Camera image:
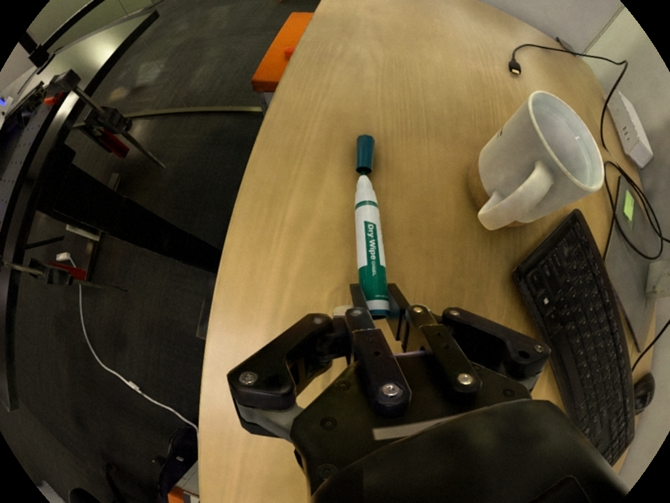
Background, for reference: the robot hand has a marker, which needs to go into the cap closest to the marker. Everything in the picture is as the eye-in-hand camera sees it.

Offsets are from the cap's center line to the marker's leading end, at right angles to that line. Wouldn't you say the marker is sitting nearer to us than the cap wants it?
Yes
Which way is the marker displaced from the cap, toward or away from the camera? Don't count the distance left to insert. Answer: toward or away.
toward
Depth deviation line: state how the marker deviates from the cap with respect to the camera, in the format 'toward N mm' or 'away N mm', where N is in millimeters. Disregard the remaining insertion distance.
toward 9.8 mm
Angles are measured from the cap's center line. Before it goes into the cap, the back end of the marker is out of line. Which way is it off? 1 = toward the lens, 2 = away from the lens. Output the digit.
1
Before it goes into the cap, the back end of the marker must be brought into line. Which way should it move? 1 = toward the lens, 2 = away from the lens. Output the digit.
2
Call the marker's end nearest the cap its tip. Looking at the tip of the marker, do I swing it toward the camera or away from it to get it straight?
Toward
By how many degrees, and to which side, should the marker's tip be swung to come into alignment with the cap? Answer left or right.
7 degrees, right
